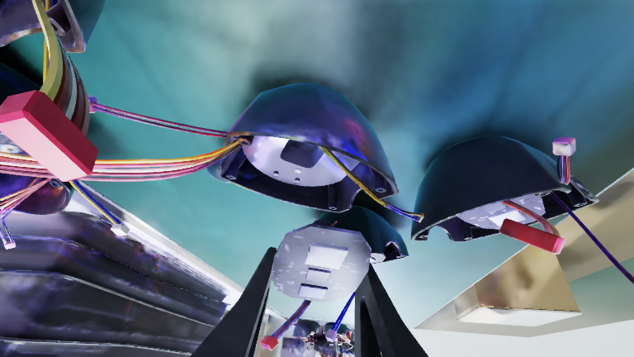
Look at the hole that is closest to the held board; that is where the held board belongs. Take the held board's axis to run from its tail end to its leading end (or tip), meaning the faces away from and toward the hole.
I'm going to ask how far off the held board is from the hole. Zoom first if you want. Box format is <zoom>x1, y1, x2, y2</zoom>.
<zoom>220, 120, 420, 320</zoom>
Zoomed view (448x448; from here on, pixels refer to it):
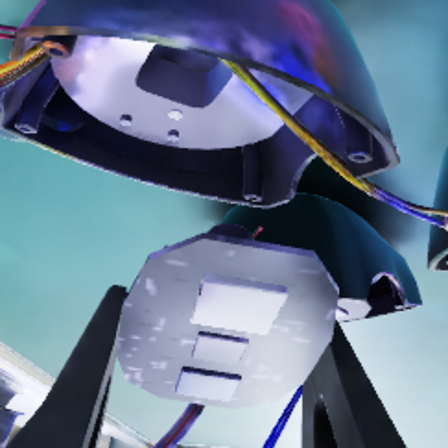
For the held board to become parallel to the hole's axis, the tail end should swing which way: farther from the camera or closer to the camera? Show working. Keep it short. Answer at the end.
If it were straight, the held board would be seen about 65° from end-on
It's seen about 53° from end-on
Its tail end leans 65 - 53 = 12° closer to the camera, so its leading end points farther from the camera
So: Farther
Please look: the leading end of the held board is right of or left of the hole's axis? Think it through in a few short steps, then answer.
Leading end at (229, 236), hole at (183, 76)
Gap along the axis ≈ 36.0 mm
Pushed straight in, it lands at (238, 110)
Its miss has a component of 58.6 px right
Scale that way ≈ 3.92 px/mm
Offset = 58.6 / 3.92 = 14.9 mm
So: Right
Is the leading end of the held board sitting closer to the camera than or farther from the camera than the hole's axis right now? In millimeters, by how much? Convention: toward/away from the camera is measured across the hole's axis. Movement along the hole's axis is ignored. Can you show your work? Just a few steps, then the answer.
Leading end at (229, 236), hole at (183, 76)
Gap along the axis ≈ 36.0 mm
Pushed straight in, it lands at (238, 110)
Its miss has a component of 27.0 px farther from the camera
Scale that way ≈ 2.42 px/mm
Offset = 27.0 / 2.42 = 11.2 mm
So: 11.2 mm farther
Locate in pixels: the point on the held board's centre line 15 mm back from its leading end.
(225, 294)
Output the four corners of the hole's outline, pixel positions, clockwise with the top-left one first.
(158, 35), (240, 67), (204, 112), (129, 86)
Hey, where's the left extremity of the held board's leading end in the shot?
(202, 233)
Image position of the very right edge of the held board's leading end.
(255, 239)
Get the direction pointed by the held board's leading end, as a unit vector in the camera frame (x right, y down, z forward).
[0.07, -0.69, 0.72]
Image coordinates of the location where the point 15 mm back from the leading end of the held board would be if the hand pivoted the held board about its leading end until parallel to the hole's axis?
(224, 301)
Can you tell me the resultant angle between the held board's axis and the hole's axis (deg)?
12
